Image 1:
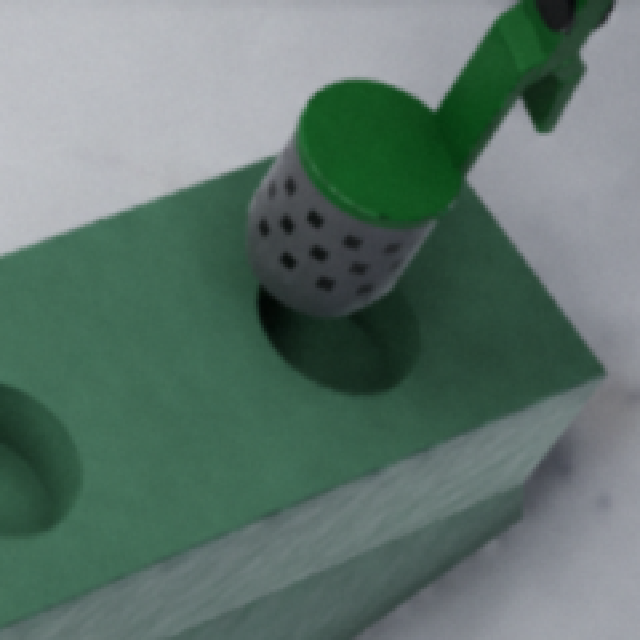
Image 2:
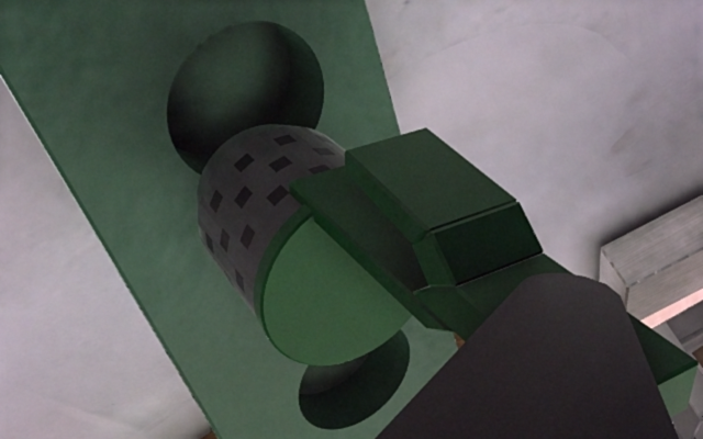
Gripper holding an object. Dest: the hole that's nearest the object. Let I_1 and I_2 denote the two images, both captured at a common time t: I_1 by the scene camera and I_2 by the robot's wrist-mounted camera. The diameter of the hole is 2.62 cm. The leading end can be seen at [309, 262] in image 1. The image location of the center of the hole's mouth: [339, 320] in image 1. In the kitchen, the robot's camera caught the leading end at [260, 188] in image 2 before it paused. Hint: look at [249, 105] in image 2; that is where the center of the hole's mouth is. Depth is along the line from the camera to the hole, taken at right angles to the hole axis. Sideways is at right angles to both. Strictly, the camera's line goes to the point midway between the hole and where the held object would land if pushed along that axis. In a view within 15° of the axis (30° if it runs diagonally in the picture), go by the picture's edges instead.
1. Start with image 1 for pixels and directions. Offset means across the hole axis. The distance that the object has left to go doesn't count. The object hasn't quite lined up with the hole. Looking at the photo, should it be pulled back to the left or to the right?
It should be pulled back to the right.
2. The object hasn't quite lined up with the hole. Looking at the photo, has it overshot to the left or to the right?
It has overshot to the left.
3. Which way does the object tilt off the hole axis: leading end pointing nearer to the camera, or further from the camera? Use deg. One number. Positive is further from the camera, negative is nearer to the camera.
0
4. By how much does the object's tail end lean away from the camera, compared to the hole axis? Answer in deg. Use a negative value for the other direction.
0
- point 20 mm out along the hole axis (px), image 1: [393, 242]
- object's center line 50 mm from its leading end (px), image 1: [447, 50]
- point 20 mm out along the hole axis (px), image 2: [310, 154]
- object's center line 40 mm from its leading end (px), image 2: [411, 337]
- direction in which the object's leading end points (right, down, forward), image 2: [-0.50, -0.44, 0.75]
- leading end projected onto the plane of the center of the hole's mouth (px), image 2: [231, 160]
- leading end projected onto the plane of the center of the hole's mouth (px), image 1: [281, 303]
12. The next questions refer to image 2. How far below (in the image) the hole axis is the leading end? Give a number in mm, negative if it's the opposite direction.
8.2
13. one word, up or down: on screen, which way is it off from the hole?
down
